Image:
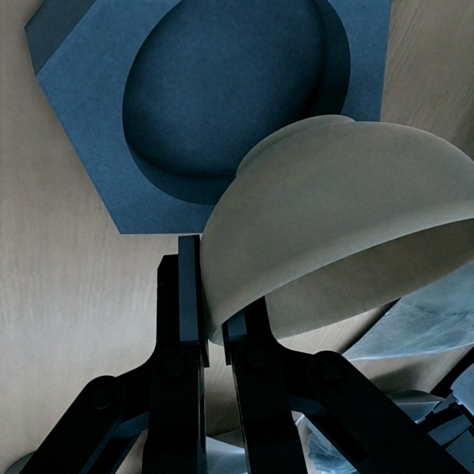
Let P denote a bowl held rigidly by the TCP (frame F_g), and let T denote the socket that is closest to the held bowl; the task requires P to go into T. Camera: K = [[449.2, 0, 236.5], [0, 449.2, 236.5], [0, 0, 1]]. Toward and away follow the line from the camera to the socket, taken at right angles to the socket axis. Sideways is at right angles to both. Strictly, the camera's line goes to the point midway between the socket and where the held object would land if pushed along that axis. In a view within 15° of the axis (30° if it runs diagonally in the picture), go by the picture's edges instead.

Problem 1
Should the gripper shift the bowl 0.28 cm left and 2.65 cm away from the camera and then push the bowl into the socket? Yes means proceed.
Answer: No. That move goes the wrong way. Tilt the bowl's rear end 15° right and 15° towards the camera, pivoting on its leading end. Move the bowl 0.28 cm left and 2.65 cm towards the camera. Then slide it straight in.
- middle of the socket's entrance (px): (244, 108)
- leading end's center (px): (298, 159)
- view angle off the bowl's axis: 62°
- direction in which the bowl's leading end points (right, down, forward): [-0.31, -0.88, 0.37]
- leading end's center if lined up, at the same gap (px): (255, 122)
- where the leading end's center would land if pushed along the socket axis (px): (287, 146)
